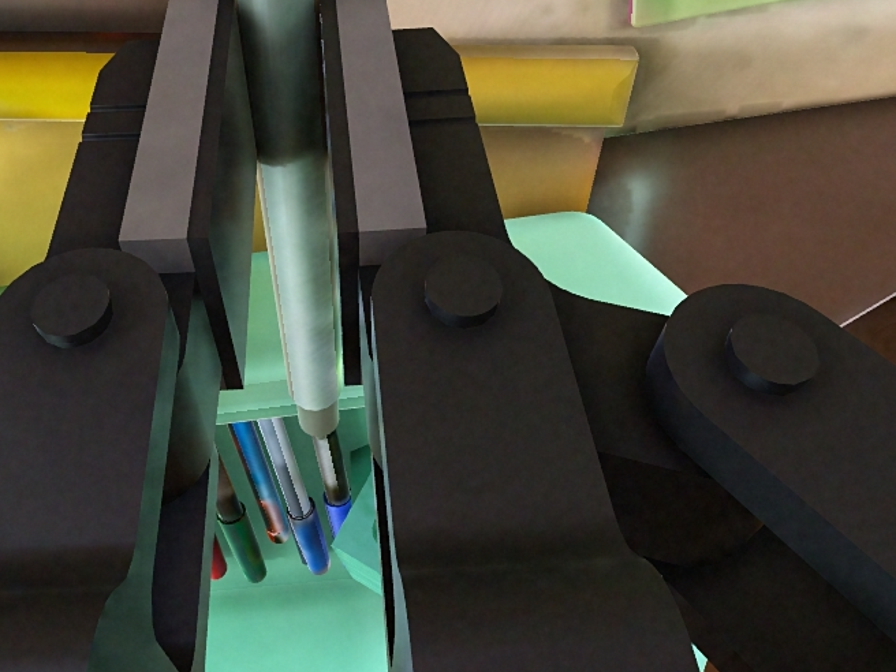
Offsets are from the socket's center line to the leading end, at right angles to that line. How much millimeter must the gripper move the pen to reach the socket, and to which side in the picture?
5.0 mm to the right
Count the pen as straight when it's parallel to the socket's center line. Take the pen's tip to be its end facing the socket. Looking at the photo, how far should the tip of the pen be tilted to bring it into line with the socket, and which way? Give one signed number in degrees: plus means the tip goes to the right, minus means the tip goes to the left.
7°
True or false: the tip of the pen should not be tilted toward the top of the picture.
False
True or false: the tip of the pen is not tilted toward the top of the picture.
True
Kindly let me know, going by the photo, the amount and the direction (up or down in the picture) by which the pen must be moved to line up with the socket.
Up, 3.6 mm
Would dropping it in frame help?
No
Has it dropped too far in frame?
Yes
